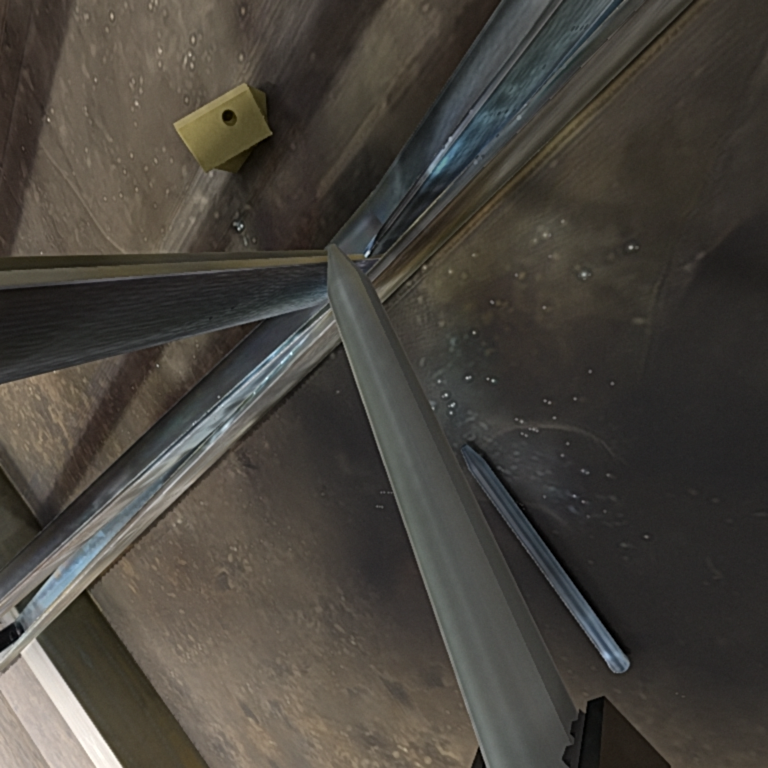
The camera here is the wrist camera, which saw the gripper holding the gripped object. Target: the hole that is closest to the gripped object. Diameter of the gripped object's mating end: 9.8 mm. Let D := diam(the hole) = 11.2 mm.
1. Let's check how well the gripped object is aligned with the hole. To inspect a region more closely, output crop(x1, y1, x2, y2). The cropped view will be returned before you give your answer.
crop(120, 0, 430, 310)
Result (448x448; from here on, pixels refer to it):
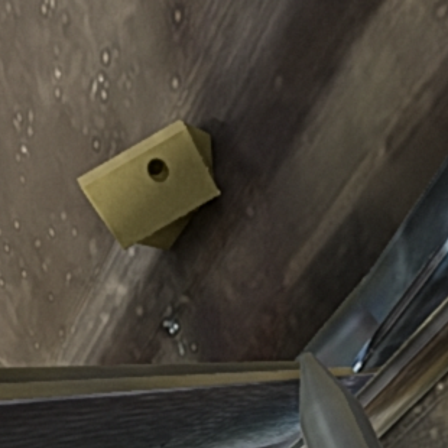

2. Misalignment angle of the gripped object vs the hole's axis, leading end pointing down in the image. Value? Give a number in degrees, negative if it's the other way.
-1
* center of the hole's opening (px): (158, 170)
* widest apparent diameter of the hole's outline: 25 px
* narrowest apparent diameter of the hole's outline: 21 px
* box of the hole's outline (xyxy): [147, 158, 168, 182]
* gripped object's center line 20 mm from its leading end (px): (321, 392)
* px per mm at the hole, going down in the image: 2.2
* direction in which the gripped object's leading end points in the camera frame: [-0.29, -0.72, 0.64]
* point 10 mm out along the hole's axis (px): (161, 175)
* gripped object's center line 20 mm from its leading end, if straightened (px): (332, 389)
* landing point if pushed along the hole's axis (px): (158, 170)
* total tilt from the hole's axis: 9°
